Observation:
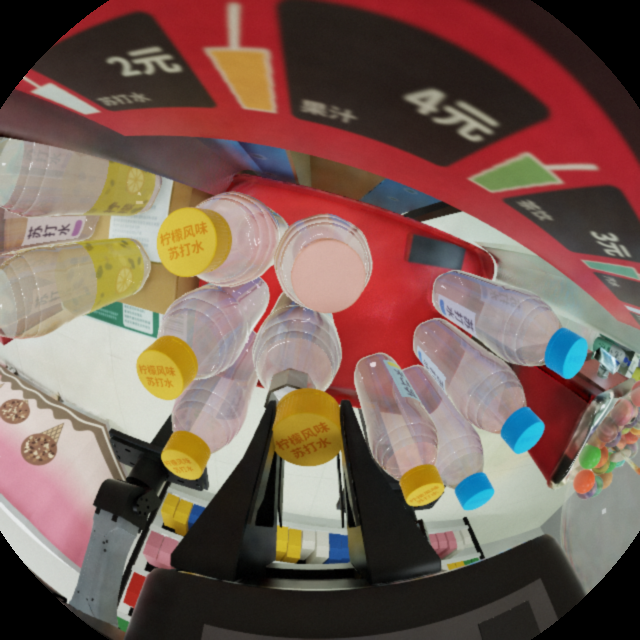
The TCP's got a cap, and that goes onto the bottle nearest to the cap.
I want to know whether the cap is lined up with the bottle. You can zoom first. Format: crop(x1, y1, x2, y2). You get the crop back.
crop(240, 330, 390, 480)
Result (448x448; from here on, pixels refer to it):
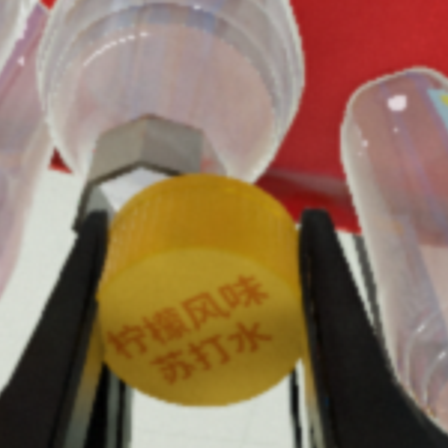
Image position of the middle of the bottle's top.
(148, 226)
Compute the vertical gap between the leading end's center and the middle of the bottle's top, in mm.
7
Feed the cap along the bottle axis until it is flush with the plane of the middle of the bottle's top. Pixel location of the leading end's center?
(204, 232)
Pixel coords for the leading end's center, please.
(203, 260)
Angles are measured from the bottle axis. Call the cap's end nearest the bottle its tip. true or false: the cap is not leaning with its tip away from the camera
false
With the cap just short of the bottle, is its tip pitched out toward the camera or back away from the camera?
Back away from the camera
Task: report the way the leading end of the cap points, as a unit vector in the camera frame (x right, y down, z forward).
[-0.01, -0.23, 0.97]
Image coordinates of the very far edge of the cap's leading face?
(196, 335)
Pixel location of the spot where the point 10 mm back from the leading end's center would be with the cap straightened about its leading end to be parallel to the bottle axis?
(202, 301)
